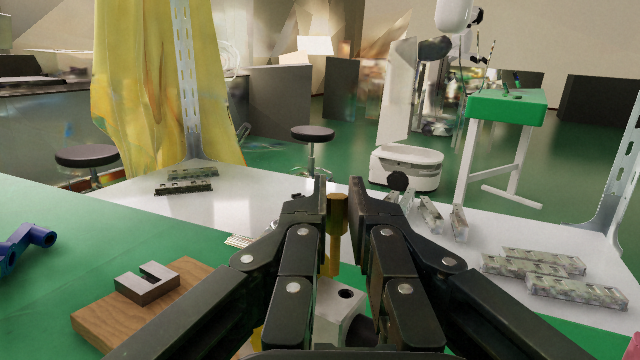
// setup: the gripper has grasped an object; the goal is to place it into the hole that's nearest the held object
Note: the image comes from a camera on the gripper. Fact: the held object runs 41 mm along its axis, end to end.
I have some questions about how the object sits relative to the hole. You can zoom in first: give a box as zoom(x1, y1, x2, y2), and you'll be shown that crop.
zoom(270, 200, 380, 310)
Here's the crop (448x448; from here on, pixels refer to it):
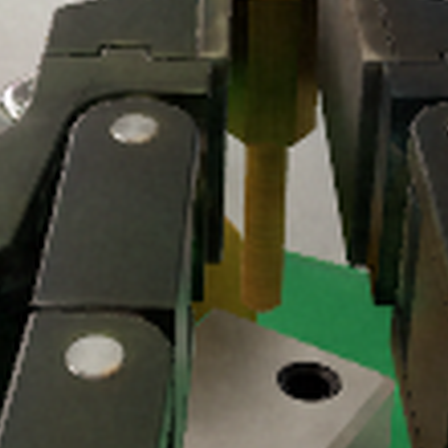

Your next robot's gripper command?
Swing the object's back end 4° toward the camera, pivoting on its lower end. Move the object 6.5 mm right. Then push it straight in.

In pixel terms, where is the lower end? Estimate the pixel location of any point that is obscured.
x=261, y=305

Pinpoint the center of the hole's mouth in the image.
x=308, y=381

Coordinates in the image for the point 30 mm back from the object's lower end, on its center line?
x=269, y=73

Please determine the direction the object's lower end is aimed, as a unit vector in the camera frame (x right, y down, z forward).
[-0.02, 0.96, 0.26]

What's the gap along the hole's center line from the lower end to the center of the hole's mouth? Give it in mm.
10.3 mm

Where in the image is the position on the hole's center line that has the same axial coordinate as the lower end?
x=314, y=309

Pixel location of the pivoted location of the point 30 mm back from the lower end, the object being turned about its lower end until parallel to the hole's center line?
x=276, y=80

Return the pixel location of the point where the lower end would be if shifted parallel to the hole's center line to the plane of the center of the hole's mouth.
x=256, y=376

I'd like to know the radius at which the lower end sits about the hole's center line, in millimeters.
6.5 mm
